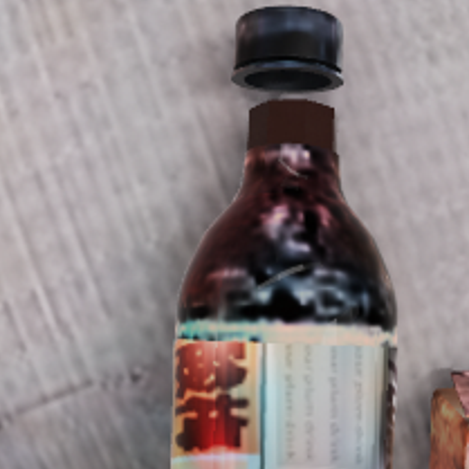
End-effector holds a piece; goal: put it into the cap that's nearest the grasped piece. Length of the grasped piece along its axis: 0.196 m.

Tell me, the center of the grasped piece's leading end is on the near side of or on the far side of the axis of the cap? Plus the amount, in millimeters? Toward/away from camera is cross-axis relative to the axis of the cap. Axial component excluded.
Can't tell exactly from this view: probably between 0.0 mm and 11.0 mm to the far side. A closer look or another angle would help.

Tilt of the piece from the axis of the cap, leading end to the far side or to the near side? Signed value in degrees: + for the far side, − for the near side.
8

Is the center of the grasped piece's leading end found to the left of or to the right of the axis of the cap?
right
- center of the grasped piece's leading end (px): [294, 113]
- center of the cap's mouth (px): [287, 81]
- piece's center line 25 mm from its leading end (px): [291, 198]
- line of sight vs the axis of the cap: 76°
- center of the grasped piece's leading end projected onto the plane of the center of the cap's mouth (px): [295, 84]
